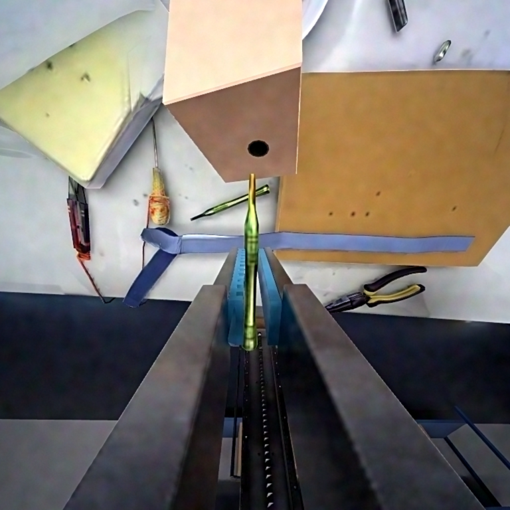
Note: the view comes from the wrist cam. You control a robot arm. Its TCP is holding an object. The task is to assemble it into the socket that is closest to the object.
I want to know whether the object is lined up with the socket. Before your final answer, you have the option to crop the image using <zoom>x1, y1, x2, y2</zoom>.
<zoom>210, 110, 330, 230</zoom>
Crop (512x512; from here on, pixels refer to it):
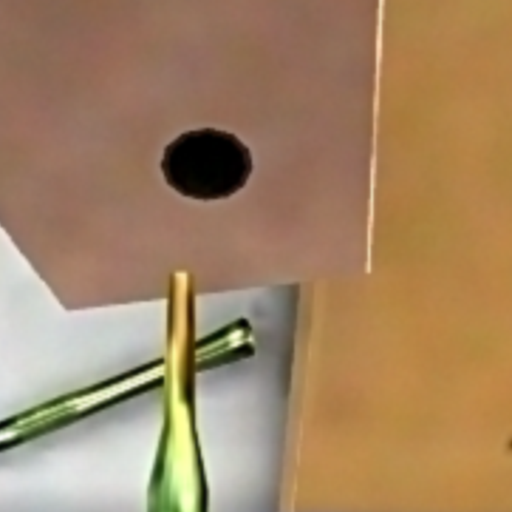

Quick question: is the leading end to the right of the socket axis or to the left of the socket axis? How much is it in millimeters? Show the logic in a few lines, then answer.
Leading end at [181, 276], socket at [206, 167]
Gap along the axis ≈ 14.2 mm
Pushed straight in, it lands at [184, 164]
Its miss has a component of 22.7 px to the left
Scale that way ≈ 8.21 px/mm
Offset = 22.7 / 8.21 = 2.8 mm
So: 2.8 mm left

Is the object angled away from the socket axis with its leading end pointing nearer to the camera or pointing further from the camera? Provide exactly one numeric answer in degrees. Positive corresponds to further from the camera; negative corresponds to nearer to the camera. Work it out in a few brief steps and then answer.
If it were straight, the object would be seen about 57° from end-on
It's seen about 74° from end-on
Its tail end leans 74 - 57 = 17° further from the camera, so its leading end points nearer to the camera
So: -17

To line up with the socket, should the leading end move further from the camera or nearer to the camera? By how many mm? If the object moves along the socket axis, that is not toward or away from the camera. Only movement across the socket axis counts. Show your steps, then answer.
Leading end at [181, 276], socket at [206, 167]
Gap along the axis ≈ 14.2 mm
Pushed straight in, it lands at [184, 164]
Its miss has a component of 2.0 px nearer to the camera
Scale that way ≈ 6.45 px/mm
Offset = 2.0 / 6.45 = 0.3 mm
So: 0.3 mm further
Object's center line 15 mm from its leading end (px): [179, 408]
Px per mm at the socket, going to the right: 8.2
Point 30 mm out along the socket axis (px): [202, 406]
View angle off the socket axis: 50 degrees
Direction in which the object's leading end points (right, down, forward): [0.02, -0.98, -0.20]
